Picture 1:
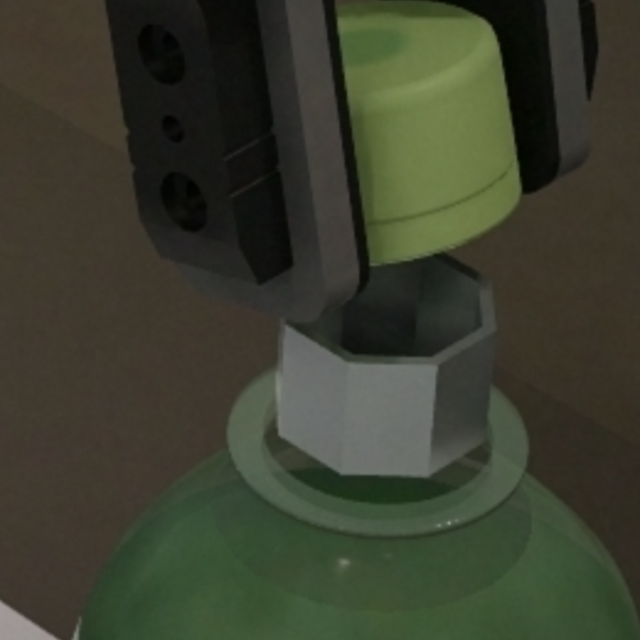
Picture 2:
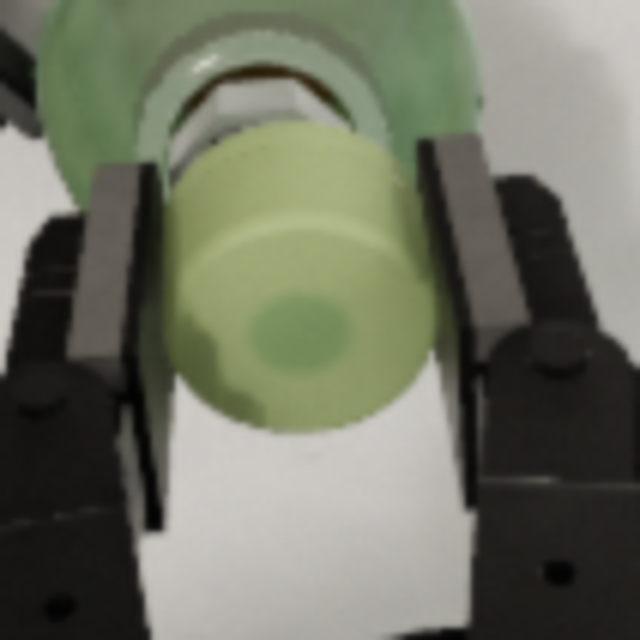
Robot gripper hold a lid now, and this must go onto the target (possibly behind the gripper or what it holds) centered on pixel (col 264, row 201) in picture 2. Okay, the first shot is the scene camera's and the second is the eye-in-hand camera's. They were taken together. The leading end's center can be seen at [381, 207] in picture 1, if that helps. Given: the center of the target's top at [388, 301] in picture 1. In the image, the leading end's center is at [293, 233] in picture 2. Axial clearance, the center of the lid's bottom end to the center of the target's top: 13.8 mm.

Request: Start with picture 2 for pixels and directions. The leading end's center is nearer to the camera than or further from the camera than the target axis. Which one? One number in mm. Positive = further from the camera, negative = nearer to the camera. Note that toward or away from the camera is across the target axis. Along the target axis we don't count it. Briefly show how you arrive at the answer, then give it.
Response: Picture 2: leading end at [293, 233], target at [264, 201]
Picture 1: leading end at [381, 207], target at [388, 301]
Let g be the gap along the axis, d the offset away from picture 2's camera, and s the offset to the right in picture 2
s ≈ 3.0 mm
In picture 2 it looks 3.7 mm out along the axis: 0.31 g + 0.95 d - 0.02 s = 3.7
In picture 1 it looks 9.7 mm out along the axis: 0.81 g + 0.37 d - 0.45 s = 9.7
Solving: g = 13.9 mm, d = -0.6 mm
Final answer: -0.6
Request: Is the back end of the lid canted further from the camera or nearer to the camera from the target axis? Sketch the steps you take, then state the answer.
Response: Leading end at [293, 233]
10 mm back along its center line: [297, 287]
If it were straight, that would be at [296, 264]
The difference has a component of 24.4 px further from the camera
At about 8.92 px/mm, that's 24.4 / 8.92 = 2.7 mm
Its back end leans asin(2.7 / 10) = 16° that way, so its leading end points nearer to the camera
Final answer: further
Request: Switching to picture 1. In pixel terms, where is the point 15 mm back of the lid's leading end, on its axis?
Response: [362, 74]
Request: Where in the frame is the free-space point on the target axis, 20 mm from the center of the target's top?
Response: [401, 145]
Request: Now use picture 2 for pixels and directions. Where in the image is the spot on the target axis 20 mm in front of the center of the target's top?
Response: [267, 258]
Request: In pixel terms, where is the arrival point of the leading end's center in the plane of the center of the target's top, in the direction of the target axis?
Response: [289, 195]
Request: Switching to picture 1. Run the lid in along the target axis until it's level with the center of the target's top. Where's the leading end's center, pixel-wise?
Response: [373, 314]
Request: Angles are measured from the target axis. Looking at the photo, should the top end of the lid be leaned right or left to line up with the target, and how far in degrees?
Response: Right, 12°
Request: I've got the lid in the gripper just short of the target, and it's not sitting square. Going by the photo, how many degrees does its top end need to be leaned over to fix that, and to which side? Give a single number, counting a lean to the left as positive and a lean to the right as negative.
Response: -12°
